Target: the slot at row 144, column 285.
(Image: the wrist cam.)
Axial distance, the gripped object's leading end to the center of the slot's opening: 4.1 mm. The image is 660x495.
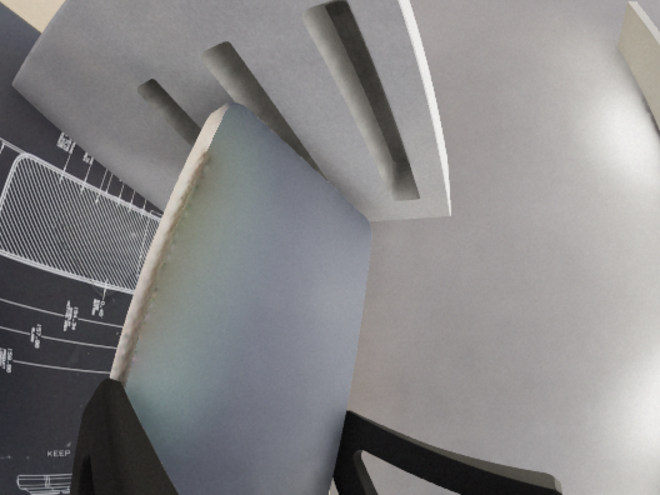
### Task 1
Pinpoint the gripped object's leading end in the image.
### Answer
[308, 173]

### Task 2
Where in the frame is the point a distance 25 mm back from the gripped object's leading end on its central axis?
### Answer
[292, 241]

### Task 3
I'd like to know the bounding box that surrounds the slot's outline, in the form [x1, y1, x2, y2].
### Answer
[196, 39, 345, 207]

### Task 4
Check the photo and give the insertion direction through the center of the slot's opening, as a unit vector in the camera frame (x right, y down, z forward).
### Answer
[0.17, -0.85, 0.51]

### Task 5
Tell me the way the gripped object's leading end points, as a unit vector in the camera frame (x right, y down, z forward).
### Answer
[0.18, -0.84, 0.51]

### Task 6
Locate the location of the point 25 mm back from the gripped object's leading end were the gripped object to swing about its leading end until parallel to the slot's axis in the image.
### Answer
[293, 241]

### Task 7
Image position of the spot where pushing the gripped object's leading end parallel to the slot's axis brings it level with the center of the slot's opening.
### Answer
[310, 163]

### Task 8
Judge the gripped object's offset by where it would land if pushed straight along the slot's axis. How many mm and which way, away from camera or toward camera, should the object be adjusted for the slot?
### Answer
7 mm toward the camera.

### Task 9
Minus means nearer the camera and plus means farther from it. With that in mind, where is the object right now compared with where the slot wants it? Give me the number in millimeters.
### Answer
+7 mm

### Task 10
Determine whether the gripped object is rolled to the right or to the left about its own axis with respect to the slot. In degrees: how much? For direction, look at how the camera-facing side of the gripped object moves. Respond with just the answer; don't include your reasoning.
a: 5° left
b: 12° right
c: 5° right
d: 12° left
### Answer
d

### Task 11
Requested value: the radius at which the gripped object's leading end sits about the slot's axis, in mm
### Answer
12 mm
